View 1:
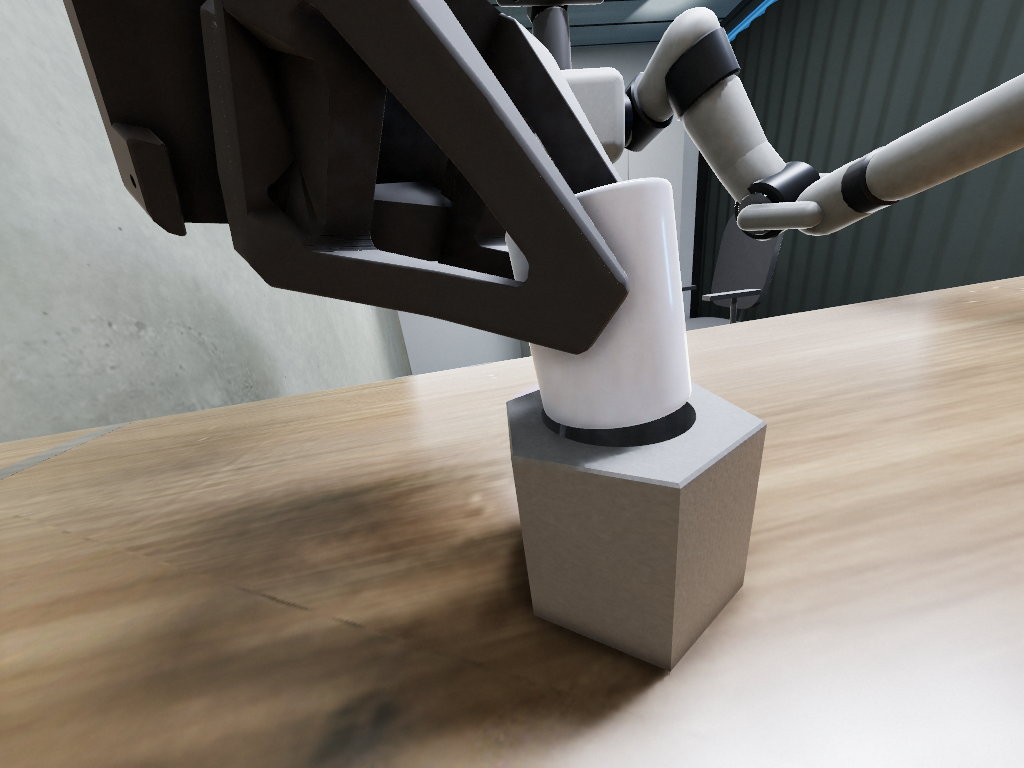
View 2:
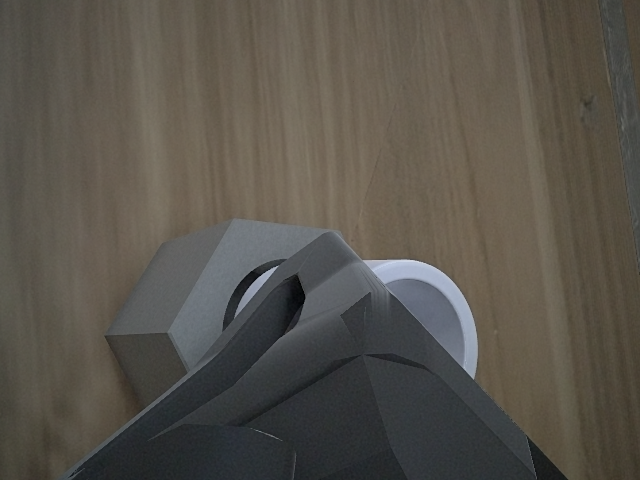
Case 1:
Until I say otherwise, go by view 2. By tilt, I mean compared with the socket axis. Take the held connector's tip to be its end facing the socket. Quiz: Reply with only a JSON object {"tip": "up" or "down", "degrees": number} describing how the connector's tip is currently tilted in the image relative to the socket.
{"tip": "up", "degrees": 6}

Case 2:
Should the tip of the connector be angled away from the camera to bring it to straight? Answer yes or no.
no
